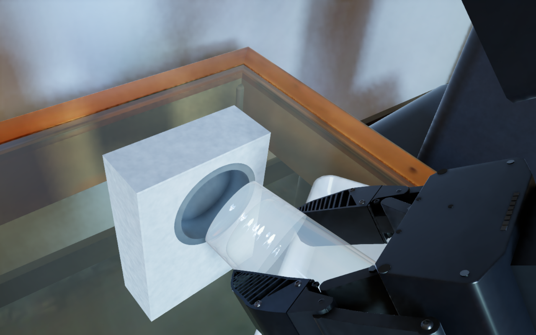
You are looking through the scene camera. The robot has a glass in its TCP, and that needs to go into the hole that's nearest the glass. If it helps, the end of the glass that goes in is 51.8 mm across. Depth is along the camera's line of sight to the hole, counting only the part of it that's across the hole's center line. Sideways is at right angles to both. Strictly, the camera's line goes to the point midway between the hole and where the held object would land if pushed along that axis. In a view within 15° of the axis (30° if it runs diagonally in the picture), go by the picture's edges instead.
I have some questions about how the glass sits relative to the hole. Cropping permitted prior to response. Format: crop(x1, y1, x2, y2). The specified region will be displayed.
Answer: crop(160, 130, 350, 320)
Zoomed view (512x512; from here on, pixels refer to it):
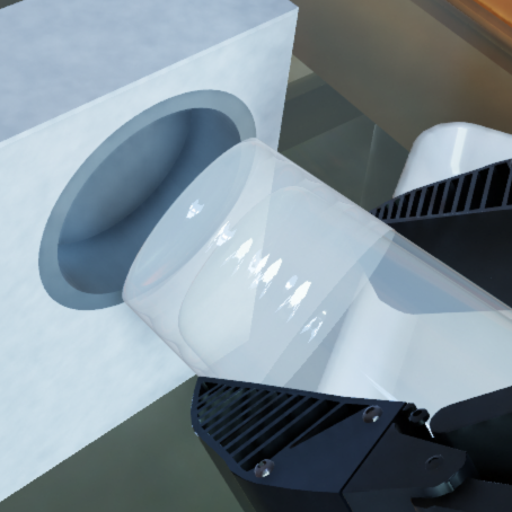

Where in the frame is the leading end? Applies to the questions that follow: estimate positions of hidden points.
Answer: (190, 218)

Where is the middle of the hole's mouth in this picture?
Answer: (154, 203)

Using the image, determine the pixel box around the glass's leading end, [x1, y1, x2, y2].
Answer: [118, 135, 257, 300]

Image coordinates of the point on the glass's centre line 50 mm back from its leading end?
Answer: (357, 355)

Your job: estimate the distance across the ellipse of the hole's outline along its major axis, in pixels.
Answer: 231 px

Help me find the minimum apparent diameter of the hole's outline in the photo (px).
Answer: 122 px

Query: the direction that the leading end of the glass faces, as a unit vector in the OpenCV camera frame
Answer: [-0.77, -0.59, 0.23]

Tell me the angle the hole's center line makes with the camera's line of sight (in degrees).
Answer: 58°

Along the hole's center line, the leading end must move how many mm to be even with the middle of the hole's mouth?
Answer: 9 mm

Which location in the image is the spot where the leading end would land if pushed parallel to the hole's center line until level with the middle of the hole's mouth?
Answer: (168, 196)

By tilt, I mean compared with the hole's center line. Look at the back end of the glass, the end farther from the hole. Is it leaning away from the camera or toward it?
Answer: Away

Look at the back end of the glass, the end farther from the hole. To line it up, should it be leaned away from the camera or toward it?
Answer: Toward it

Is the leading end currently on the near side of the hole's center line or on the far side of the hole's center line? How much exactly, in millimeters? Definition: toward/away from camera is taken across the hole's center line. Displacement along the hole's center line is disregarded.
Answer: far side, 2 mm

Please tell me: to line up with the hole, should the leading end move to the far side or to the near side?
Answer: near side

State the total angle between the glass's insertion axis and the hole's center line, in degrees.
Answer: 17°
